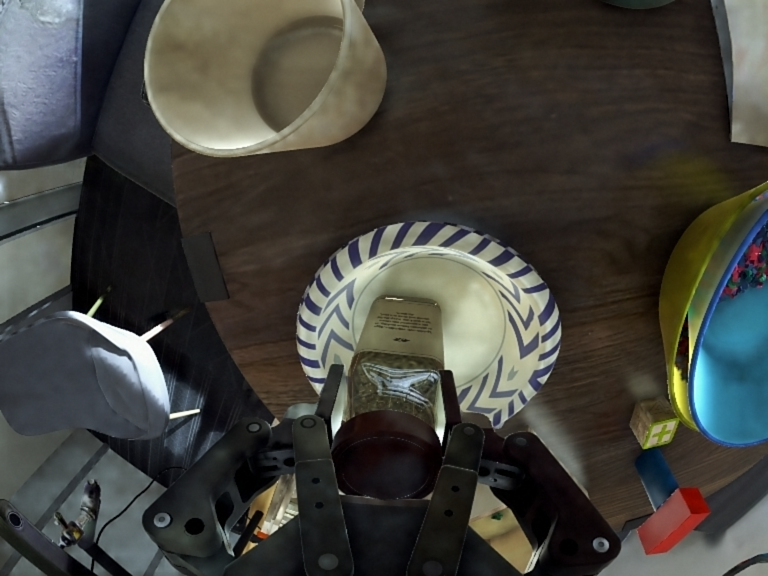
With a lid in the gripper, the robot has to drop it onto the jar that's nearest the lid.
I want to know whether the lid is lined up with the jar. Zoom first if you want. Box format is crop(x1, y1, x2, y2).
crop(300, 370, 470, 540)
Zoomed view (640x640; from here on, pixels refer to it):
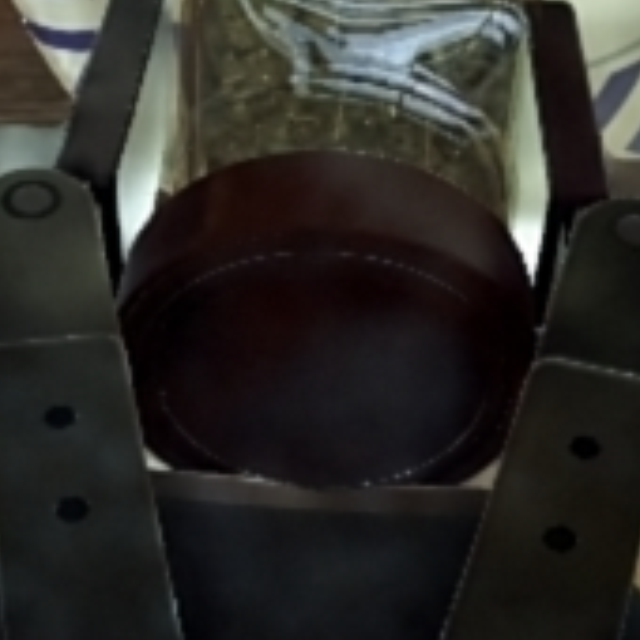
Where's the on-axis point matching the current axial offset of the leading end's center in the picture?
(323, 308)
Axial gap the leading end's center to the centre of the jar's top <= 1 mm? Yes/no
No
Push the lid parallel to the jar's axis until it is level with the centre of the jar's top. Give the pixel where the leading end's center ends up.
(332, 264)
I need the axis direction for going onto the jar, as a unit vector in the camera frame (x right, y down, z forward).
[0.12, -0.38, 0.92]
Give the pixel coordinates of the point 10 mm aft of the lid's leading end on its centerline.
(322, 373)
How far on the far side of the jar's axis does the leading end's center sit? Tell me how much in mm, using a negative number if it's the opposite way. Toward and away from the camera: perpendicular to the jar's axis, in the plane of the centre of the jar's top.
-0.5
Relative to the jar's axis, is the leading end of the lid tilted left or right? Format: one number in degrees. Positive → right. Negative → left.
-4
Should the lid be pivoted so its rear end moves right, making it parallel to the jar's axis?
No
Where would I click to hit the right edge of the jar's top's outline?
(501, 289)
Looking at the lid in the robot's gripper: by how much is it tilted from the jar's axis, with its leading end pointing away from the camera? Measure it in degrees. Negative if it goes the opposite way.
+4
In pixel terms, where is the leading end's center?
(326, 305)
